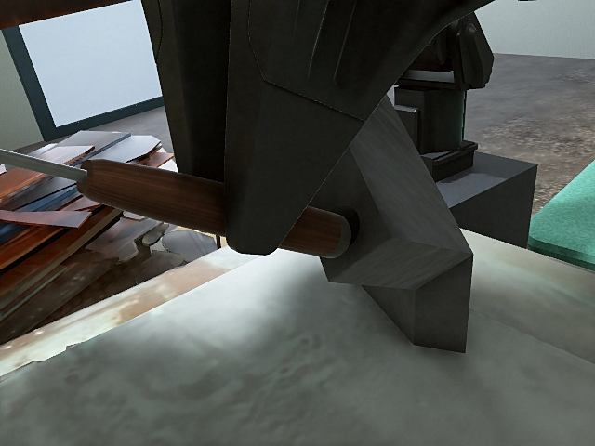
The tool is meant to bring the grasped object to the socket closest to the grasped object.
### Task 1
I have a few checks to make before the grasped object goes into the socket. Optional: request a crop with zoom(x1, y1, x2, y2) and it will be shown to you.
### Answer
zoom(260, 170, 380, 290)
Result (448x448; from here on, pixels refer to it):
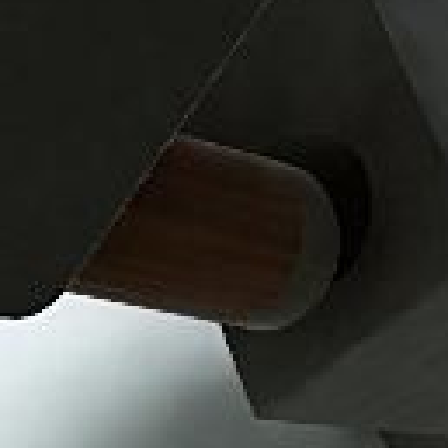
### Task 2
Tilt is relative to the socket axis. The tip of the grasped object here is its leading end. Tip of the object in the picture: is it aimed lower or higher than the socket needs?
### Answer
lower
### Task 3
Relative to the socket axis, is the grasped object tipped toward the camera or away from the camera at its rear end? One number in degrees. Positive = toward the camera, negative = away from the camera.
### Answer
1.6
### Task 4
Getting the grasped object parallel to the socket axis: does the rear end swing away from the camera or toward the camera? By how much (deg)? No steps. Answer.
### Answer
away, 1.6°
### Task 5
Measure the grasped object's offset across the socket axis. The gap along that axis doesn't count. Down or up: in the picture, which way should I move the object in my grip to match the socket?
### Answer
up
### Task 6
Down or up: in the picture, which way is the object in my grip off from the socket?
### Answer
down
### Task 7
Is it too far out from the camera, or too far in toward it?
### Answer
Too far in toward the camera, 2.8 mm.
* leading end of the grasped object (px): [287, 251]
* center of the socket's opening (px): [303, 212]
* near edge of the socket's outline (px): [369, 224]
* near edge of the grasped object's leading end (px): [348, 264]
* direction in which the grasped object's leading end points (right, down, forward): [0.67, 0.17, 0.72]
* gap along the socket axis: 4.3 mm
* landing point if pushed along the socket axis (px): [324, 258]
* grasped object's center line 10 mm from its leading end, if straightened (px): [192, 233]
